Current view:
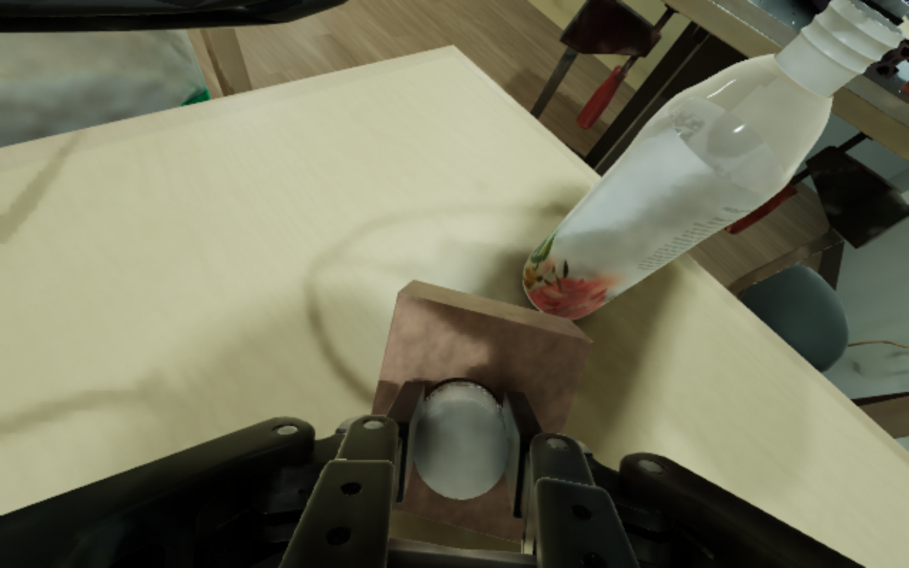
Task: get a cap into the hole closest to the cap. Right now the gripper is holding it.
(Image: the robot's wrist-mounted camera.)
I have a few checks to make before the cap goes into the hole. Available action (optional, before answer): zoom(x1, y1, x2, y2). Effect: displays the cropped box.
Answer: zoom(360, 340, 550, 530)
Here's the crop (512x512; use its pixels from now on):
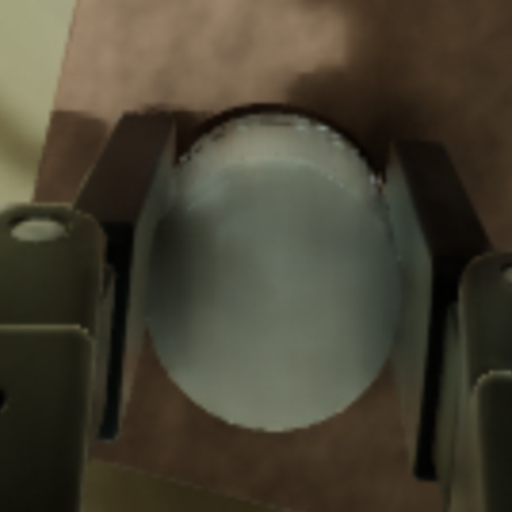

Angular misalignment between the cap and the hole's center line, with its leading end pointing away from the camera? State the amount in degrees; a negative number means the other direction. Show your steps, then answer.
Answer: Leading end at [273, 234]
20 mm back along its center line: [272, 283]
If it were straight, that would be at [266, 333]
The difference has a component of 45.0 px closer to the camera
At about 7.83 px/mm, that's 45.0 / 7.83 = 5.7 mm
Its tail end leans asin(5.7 / 20) = 17° that way, so its leading end points farther from the camera
Answer: +17

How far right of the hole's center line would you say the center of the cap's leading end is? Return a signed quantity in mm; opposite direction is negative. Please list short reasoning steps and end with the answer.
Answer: Leading end at [273, 234], hole at [271, 211]
Gap along the axis ≈ 5.6 mm
Pushed straight in, it lands at [274, 211]
Its miss has a component of 3.6 px right
Scale that way ≈ 6.98 px/mm
Offset = 3.6 / 6.98 = 0.5 mm
Answer: +0.5
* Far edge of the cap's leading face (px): [264, 359]
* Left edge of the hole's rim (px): [156, 201]
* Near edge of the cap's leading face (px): [281, 113]
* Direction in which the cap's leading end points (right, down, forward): [0.02, 0.13, 0.99]
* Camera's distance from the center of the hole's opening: 14.1 cm
